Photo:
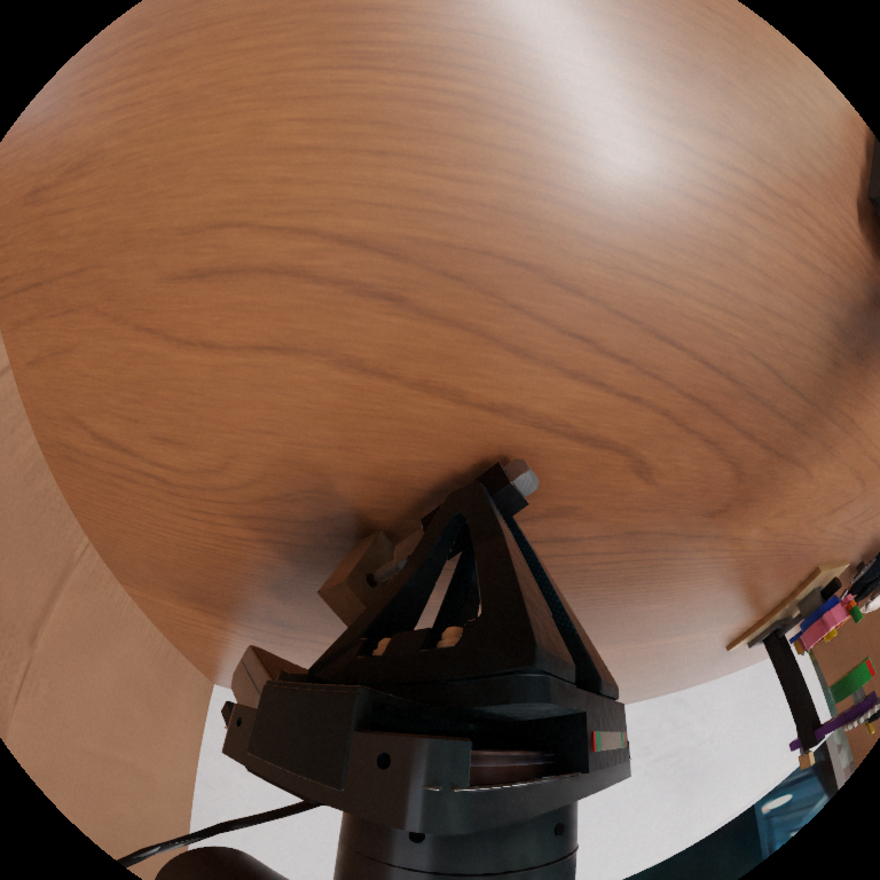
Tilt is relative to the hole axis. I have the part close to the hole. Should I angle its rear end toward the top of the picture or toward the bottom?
Bottom
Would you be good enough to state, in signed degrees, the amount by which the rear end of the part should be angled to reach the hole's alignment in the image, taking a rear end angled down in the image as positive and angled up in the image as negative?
+9°
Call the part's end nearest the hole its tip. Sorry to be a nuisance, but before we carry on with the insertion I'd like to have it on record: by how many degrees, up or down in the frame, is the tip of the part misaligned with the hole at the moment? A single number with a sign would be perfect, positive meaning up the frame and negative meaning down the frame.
-9°
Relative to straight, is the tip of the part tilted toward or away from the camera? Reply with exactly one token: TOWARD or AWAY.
TOWARD
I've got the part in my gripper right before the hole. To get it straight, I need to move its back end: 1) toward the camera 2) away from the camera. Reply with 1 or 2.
1
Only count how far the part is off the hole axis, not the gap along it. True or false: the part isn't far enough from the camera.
True
